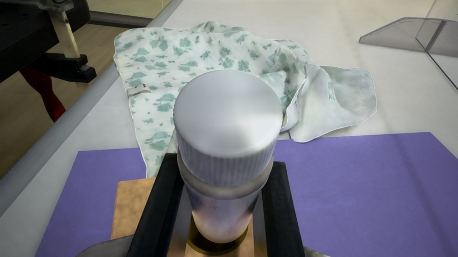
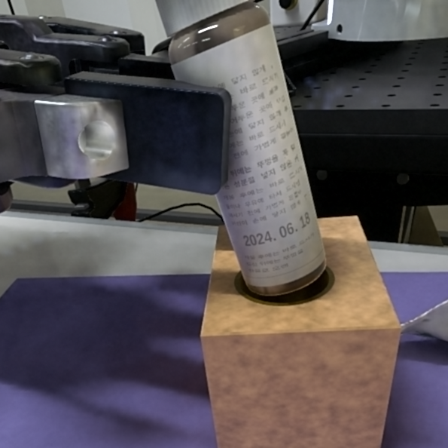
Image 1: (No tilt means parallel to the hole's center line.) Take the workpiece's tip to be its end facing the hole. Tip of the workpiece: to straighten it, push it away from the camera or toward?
Toward
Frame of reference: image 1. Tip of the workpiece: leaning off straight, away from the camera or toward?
Away
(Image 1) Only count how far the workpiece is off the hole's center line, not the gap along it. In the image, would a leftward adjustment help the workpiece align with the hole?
Yes
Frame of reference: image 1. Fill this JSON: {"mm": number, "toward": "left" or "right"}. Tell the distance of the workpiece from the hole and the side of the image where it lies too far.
{"mm": 3, "toward": "right"}
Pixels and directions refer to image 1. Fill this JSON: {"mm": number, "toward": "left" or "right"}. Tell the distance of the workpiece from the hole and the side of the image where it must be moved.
{"mm": 3, "toward": "left"}
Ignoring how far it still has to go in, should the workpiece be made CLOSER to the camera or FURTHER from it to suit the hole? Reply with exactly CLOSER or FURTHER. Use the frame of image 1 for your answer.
CLOSER
